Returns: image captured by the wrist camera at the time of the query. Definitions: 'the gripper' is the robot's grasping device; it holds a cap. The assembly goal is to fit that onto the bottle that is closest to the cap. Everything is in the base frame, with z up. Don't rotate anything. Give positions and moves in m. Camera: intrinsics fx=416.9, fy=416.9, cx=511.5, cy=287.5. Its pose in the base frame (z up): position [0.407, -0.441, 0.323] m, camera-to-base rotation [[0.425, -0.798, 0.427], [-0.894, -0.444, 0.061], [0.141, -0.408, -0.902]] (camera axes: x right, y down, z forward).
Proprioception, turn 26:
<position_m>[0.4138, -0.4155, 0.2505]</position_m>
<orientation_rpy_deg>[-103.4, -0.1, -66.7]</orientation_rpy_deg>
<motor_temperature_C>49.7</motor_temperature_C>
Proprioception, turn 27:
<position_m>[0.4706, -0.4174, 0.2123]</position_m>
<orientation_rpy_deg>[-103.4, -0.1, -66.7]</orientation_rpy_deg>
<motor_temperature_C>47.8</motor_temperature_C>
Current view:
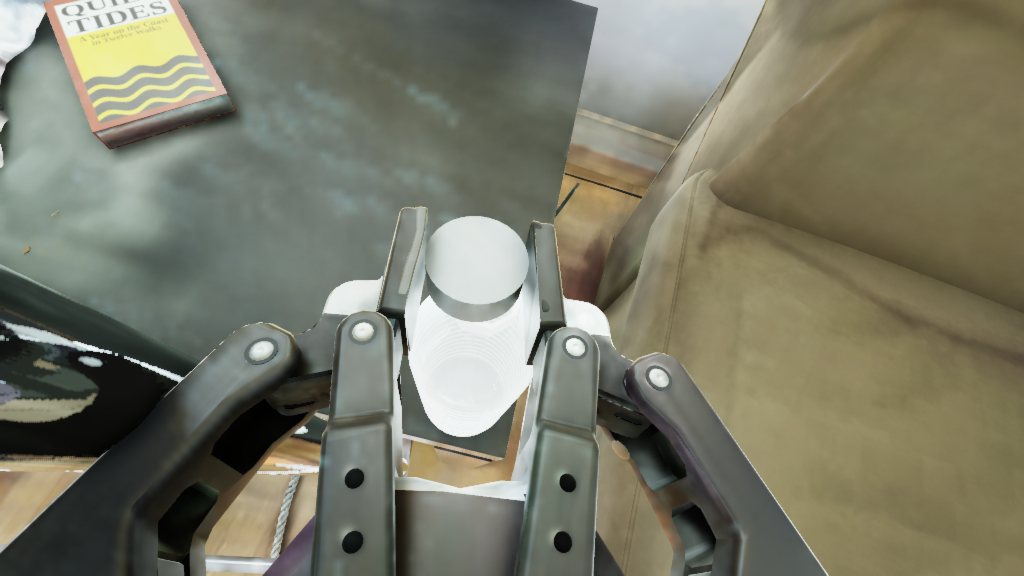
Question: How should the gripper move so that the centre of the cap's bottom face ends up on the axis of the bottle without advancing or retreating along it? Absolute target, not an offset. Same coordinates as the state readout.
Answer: [0.4719, -0.4216, 0.2123]
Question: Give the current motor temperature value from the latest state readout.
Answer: 47.8 C
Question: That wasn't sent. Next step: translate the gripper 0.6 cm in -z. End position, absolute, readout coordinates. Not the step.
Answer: [0.4706, -0.4174, 0.2063]
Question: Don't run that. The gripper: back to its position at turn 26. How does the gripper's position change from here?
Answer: [-0.0568, 0.0019, 0.0382]
